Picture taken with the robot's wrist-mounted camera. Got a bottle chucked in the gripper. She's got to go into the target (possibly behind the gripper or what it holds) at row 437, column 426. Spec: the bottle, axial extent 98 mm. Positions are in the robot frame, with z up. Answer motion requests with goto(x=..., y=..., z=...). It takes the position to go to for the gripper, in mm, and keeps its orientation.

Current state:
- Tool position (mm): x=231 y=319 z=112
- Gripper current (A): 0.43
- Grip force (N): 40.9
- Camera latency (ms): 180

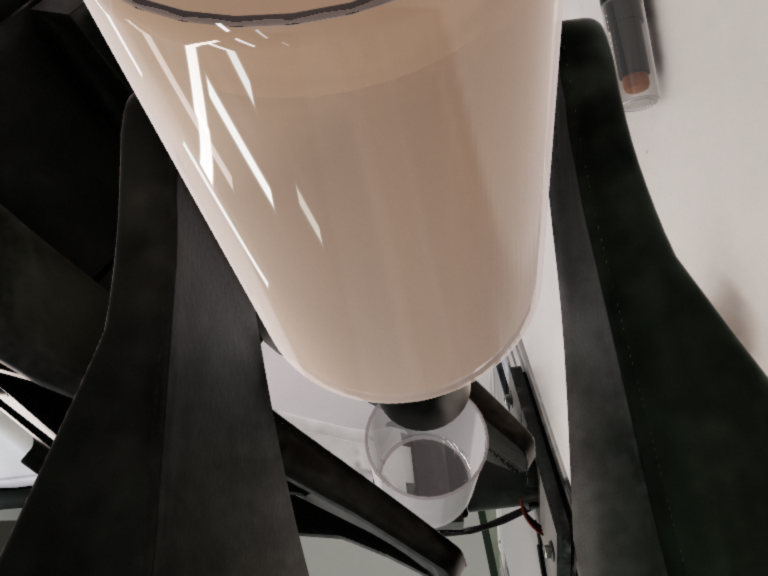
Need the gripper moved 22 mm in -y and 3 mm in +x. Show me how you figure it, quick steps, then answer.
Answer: Now at x=231 y=319 z=112
Move by x=3 y=-22 z=0
x: 231 + 3 = 234
y: 319 - 22 = 297
z: 112 + 0 = 112
Answer: goto(x=234, y=297, z=112)
